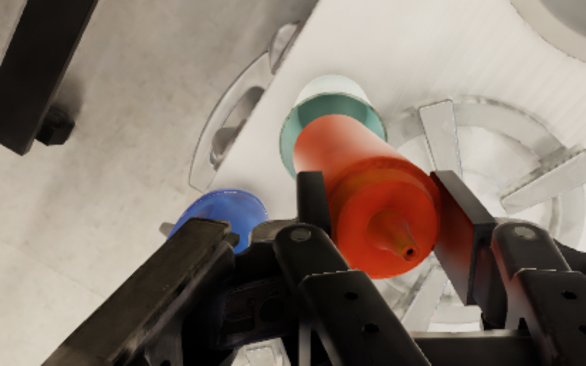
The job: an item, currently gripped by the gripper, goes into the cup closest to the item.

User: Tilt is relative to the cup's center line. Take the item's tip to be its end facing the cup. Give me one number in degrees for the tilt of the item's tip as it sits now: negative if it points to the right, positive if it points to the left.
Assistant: +8°
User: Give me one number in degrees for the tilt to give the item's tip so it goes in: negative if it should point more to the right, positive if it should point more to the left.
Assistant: -8°
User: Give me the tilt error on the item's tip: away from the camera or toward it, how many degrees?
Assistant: Away from the camera, 5°
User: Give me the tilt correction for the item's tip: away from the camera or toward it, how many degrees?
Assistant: Toward the camera, 5°
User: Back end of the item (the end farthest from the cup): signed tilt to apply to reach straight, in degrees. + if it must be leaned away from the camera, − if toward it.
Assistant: 5°
